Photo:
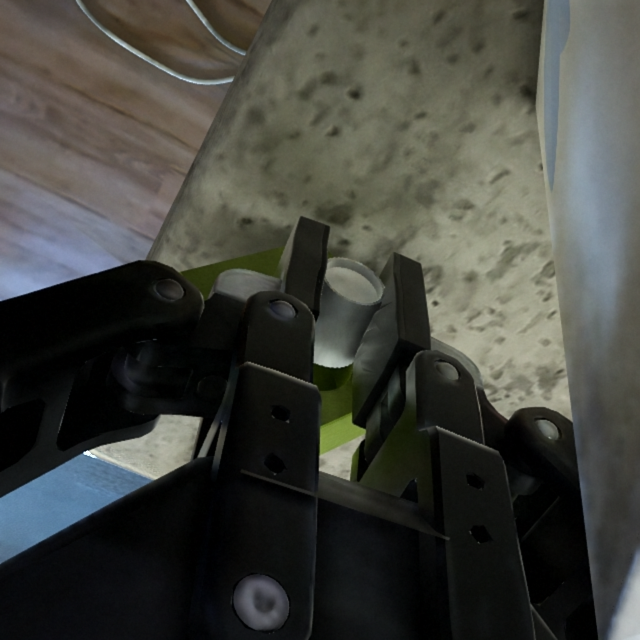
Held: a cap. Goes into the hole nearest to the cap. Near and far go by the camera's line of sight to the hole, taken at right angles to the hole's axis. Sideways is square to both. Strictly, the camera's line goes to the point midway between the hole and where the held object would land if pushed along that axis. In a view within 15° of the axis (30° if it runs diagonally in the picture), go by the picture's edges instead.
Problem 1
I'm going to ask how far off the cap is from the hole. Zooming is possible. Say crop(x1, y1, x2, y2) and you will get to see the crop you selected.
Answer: crop(230, 280, 420, 470)
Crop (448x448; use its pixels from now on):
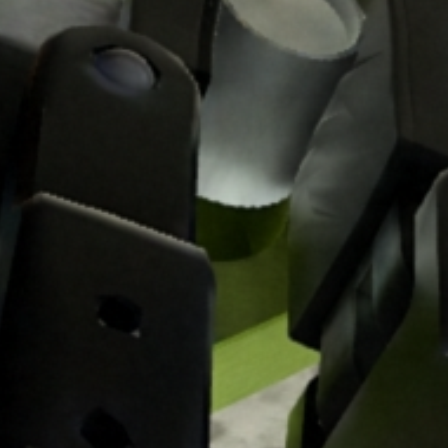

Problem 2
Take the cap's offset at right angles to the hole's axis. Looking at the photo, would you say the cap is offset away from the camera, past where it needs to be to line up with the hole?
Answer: No

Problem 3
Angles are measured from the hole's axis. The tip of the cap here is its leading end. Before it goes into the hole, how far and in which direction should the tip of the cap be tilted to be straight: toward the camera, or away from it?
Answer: 7° away from the camera
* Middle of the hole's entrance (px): (195, 177)
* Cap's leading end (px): (214, 139)
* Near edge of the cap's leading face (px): (182, 194)
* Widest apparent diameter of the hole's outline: 203 px
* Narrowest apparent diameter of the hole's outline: 148 px
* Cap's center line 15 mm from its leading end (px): (276, 25)
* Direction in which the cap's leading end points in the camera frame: [-0.37, 0.70, 0.62]
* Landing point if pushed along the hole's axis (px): (183, 193)
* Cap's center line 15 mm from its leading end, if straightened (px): (273, 38)
